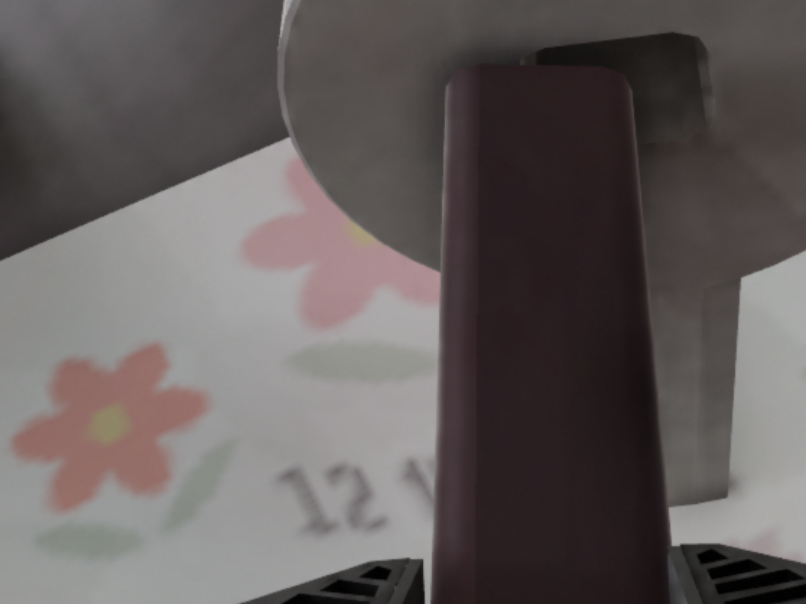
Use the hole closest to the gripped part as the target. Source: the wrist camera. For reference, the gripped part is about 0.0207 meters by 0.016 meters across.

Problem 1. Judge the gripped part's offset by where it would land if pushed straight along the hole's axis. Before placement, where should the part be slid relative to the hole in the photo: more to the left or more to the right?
It should be slid more to the right.
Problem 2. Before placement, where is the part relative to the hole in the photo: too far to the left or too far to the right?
It's too far to the left.
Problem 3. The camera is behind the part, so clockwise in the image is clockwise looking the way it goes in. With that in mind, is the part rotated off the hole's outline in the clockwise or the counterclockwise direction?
It's rotated off in the clockwise direction.
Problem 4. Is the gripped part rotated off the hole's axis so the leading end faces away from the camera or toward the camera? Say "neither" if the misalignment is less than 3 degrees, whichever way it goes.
neither
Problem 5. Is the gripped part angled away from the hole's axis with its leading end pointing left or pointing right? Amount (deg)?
1 degree right
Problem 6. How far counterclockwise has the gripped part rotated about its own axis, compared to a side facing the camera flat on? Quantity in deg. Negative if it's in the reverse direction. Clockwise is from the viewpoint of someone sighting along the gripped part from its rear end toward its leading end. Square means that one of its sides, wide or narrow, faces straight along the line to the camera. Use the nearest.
-4
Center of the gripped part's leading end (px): (537,116)
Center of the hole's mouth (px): (616,94)
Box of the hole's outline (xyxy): [515, 32, 715, 153]
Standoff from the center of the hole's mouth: 2.5 mm
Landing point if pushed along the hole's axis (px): (536,101)
